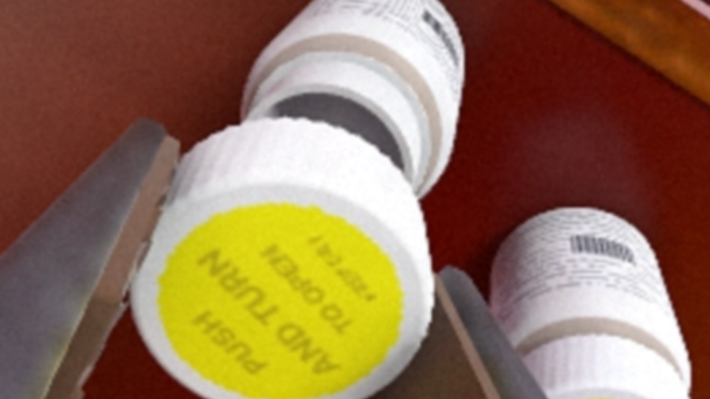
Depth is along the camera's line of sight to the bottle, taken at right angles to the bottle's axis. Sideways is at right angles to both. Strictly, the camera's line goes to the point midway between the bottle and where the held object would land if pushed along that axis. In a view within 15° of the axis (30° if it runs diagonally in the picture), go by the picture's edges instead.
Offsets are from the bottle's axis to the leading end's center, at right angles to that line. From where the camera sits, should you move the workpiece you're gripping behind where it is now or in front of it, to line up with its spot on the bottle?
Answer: Behind
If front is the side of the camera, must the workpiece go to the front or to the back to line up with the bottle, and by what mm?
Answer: To the back, 1.9 mm.
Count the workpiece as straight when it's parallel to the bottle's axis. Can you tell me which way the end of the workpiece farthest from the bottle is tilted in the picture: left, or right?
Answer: Right
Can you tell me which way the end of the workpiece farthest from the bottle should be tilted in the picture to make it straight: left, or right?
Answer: Left
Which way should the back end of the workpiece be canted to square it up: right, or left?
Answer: It should be canted left.
